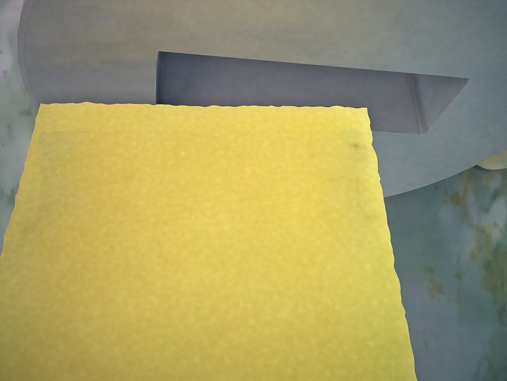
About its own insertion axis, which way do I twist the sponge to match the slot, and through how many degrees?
Clockwise, through 7 degrees.
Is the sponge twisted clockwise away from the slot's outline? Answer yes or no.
No
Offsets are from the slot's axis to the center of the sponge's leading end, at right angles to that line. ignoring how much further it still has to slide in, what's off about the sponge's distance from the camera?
it's too close
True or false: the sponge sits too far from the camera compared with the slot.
False
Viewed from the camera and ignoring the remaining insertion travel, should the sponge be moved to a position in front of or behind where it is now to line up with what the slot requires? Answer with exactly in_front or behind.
behind
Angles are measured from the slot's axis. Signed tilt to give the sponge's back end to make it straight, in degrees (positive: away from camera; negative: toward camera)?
+7°
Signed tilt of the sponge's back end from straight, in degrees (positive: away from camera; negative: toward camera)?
-7°
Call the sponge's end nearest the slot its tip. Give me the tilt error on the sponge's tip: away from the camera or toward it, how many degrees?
Away from the camera, 7°
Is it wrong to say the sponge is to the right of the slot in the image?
Yes
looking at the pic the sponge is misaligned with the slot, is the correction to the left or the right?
to the right
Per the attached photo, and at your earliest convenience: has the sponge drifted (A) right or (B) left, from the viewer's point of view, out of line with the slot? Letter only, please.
B
